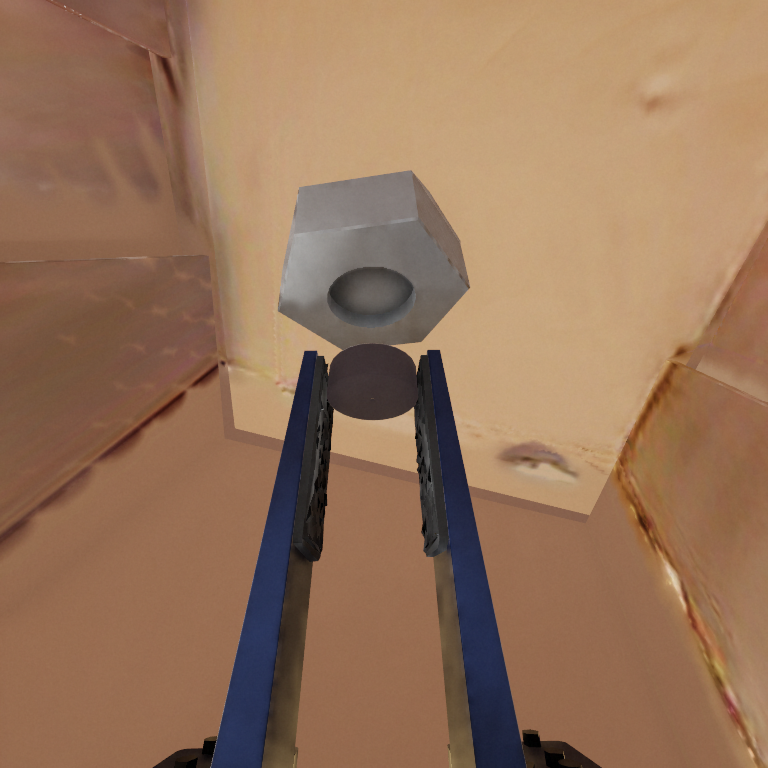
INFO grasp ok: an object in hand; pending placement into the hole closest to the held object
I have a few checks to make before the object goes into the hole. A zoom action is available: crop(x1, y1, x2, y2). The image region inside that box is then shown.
crop(250, 220, 450, 420)
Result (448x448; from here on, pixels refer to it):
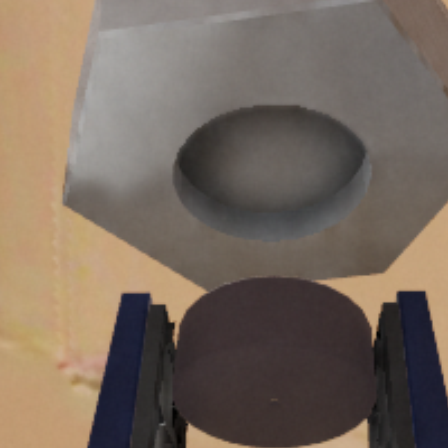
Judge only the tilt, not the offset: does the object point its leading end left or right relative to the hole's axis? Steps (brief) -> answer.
Leading end at [275, 337]
10 mm back along its center line: [275, 396]
If it were straight, that would be at [278, 400]
The difference has a component of 3.3 px left
At about 7.25 px/mm, that's 3.3 / 7.25 = 0.5 mm
Its back end leans asin(0.5 / 10) = 3° that way, so its leading end points right
=> right
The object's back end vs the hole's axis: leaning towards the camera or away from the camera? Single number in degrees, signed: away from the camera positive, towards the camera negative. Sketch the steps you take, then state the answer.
Leading end at [275, 337]
10 mm back along its center line: [275, 396]
If it were straight, that would be at [278, 400]
The difference has a component of 3.6 px towards the camera
At about 3.05 px/mm, that's 3.6 / 3.05 = 1.2 mm
Its back end leans asin(1.2 / 10) = 7° that way, so its leading end points away from the camera
=> -7
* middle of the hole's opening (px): [272, 180]
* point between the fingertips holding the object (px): [276, 355]
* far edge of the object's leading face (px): [277, 389]
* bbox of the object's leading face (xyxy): [178, 273, 372, 389]
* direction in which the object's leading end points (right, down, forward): [-0.01, -0.83, 0.56]
